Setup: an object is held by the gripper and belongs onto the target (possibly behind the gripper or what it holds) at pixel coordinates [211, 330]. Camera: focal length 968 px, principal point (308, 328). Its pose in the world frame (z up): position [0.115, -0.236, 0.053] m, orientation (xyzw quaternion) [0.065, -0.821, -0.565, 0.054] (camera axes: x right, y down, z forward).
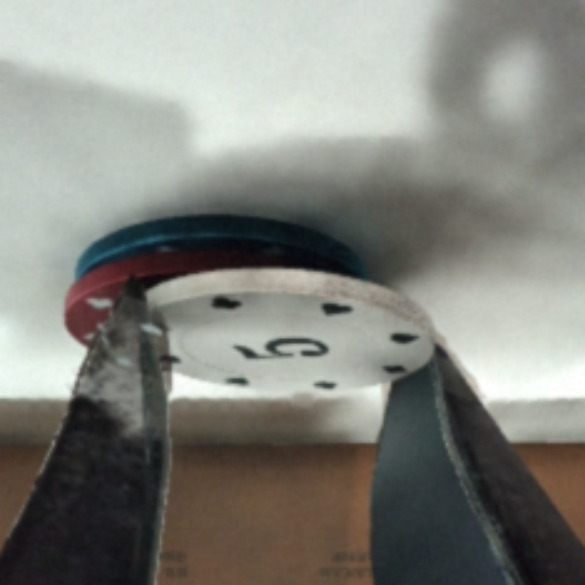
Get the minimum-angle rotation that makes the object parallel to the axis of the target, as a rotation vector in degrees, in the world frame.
[1, -3, 0]
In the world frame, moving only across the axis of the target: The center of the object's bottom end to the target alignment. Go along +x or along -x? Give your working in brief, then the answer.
Move right ≈ -9.4 mm, along [-0.99, -0.11, 0.00]
Move to the far side ≈ 6.7 mm, along [-0.11, 0.99, 0.00]
x: -9.4 × -0.99 + 6.7 × -0.11 = 8.6 mm
So: +x
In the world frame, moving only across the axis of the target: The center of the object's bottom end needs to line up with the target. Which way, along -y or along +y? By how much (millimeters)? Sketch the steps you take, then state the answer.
Move right ≈ -9.4 mm, along [-0.99, -0.11, 0.00]
Move to the far side ≈ 6.7 mm, along [-0.11, 0.99, 0.00]
y: -9.4 × -0.11 + 6.7 × 0.99 = 7.7 mm
So: +y, 7.7 mm
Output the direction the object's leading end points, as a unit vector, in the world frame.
[-0.05, -0.02, -1.00]
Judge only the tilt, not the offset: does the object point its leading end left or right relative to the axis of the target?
right
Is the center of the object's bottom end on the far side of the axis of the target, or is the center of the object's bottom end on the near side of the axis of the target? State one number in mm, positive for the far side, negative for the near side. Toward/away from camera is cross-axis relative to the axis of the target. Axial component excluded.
-6.7
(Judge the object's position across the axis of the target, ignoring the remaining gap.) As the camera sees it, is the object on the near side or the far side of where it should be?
the near side
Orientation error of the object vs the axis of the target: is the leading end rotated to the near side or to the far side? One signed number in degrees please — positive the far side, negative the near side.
-1
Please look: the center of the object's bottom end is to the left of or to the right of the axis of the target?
right
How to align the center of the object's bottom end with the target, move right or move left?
left
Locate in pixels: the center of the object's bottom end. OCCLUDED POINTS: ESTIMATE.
(282, 327)
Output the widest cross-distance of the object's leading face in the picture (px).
306 px
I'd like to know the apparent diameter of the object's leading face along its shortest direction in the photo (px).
105 px
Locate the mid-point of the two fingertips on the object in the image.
(277, 332)
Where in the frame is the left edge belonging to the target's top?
(63, 329)
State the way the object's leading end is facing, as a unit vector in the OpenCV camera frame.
[0.04, -0.94, 0.34]
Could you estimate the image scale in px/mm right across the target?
7.4
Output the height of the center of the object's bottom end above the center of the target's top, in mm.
2.0 mm
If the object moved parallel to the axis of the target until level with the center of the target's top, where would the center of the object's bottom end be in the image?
(282, 313)
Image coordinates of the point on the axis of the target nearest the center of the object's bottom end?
(210, 345)
